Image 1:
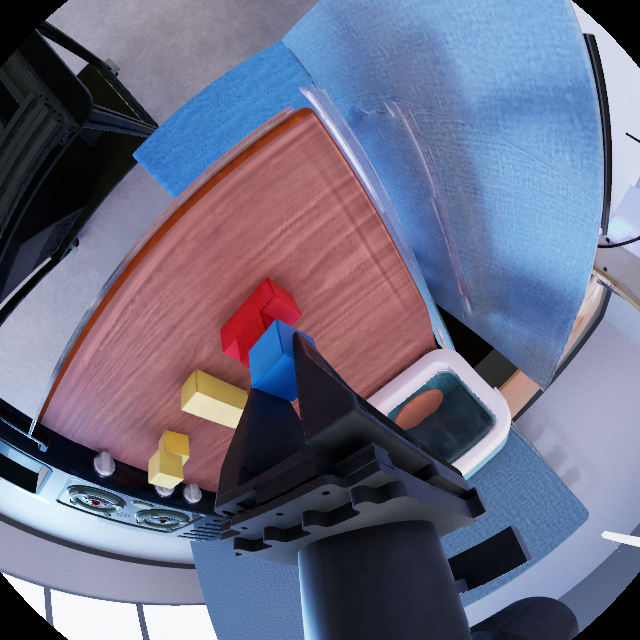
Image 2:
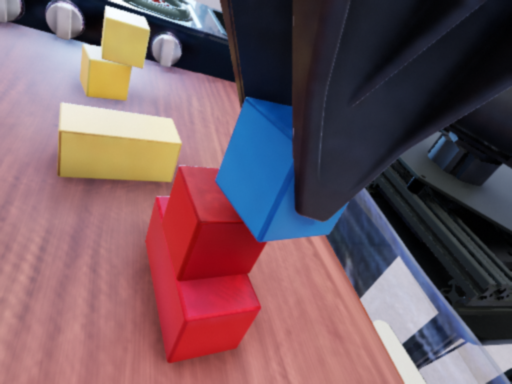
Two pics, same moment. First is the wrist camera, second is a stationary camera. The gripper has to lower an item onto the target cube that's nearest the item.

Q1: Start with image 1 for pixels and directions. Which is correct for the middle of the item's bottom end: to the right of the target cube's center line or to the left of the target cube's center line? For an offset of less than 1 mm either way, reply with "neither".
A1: right
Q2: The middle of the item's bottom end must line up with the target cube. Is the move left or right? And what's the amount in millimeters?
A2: left, 8.3 mm
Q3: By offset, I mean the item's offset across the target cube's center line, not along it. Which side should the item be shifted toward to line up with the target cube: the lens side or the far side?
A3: the far side
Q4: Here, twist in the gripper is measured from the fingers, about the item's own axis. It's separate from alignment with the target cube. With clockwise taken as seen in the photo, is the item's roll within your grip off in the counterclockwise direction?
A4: Yes
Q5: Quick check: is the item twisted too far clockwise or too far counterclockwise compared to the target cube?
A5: counterclockwise
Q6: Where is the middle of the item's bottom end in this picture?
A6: [280, 344]
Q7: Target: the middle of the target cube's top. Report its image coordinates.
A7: [271, 358]
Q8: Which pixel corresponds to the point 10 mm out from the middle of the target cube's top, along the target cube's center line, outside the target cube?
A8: [274, 369]
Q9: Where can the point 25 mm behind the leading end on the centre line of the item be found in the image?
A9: [287, 374]
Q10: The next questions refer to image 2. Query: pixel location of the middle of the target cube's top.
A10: [228, 192]
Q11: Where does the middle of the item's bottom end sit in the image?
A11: [270, 208]
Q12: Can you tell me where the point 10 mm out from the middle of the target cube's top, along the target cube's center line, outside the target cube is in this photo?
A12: [238, 169]
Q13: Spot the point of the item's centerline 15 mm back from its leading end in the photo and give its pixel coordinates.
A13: [289, 168]
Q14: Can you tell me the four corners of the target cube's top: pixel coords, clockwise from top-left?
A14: [177, 163], [251, 169], [281, 222], [198, 223]
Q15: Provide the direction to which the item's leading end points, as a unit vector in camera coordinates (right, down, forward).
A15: [-0.35, 0.81, 0.47]
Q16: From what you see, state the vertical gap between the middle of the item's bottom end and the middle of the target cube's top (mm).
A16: 6.6 mm
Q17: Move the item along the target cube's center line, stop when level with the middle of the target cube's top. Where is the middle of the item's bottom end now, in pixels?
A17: [263, 222]
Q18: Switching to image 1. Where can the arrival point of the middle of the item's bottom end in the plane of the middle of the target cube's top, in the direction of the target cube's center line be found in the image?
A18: [278, 338]
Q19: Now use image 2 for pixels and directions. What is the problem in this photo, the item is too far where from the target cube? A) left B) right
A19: B
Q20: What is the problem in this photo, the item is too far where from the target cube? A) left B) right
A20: B
